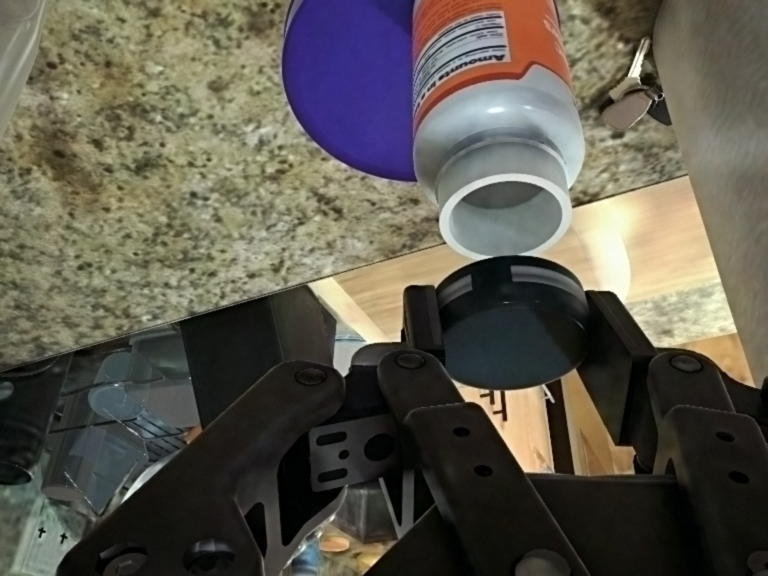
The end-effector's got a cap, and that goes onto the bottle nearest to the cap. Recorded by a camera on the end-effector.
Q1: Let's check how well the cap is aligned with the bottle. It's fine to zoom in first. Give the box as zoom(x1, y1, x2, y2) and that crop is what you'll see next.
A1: zoom(340, 130, 670, 460)
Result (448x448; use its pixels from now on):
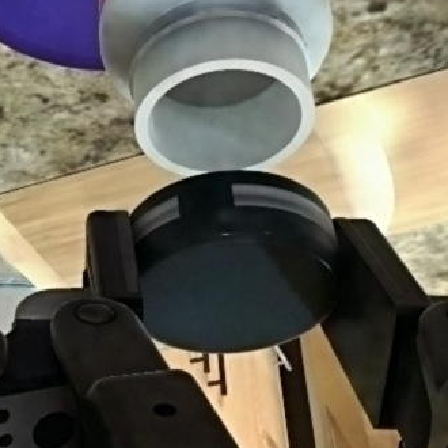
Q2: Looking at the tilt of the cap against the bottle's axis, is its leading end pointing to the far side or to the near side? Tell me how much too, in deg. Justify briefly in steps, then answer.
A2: Leading end at (224,238)
10 mm back along its center line: (230,282)
If it were straight, that would be at (228,284)
The difference has a component of 1.2 px to the near side
At about 2.97 px/mm, that's 1.2 / 2.97 = 0.4 mm
Its rear end leans asin(0.4 / 10) = 2° that way, so its leading end points to the far side
=> 2 degrees to the far side
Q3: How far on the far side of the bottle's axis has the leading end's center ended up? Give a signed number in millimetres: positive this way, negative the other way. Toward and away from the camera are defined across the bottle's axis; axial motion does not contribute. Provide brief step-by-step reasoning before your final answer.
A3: Leading end at (224,238), bottle at (223,124)
Gap along the axis ≈ 28.4 mm
Pushed straight on, it lands at (212,123)
Its miss has a component of 1.6 px to the near side
Scale that way ≈ 3.27 px/mm
Offset = 1.6 / 3.27 = 0.5 mm
=> -0.5
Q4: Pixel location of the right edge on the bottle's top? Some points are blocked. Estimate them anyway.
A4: (316,113)
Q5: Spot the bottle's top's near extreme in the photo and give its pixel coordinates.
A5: (217,59)
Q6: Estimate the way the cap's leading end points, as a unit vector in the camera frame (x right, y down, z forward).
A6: [0.01, -0.78, 0.63]
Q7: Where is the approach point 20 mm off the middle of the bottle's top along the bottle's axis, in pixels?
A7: (232,202)
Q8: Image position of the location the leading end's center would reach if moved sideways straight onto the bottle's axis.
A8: (236,238)
